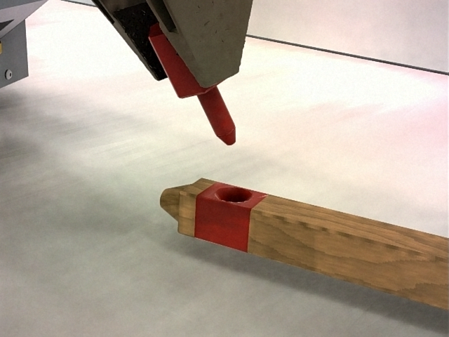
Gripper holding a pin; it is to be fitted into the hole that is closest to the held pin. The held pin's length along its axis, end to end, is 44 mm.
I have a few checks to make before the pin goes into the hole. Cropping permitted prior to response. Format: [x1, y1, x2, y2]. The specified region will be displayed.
[130, 50, 340, 260]
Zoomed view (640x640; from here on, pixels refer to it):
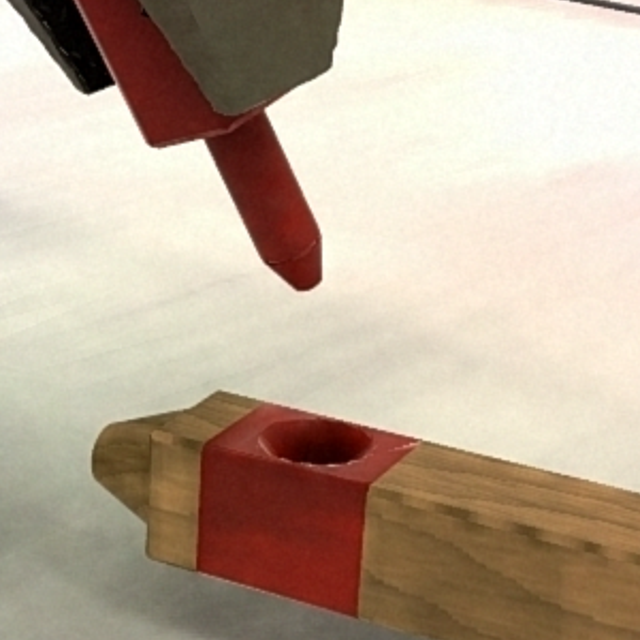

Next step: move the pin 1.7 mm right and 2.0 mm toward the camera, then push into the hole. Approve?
No. That move goes the wrong way. Swing the pin's rear end 26° right and 8° away from the camera, pivoting on its leading end. Shift the pin 1.7 mm right and 2.0 mm away from the camera. Then slide it straight in.
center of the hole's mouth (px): (315, 441)
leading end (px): (309, 285)
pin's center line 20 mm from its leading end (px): (232, 122)
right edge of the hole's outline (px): (368, 445)
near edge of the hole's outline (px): (314, 462)
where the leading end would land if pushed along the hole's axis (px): (299, 447)
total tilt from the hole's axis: 27°
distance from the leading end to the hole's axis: 2.7 mm
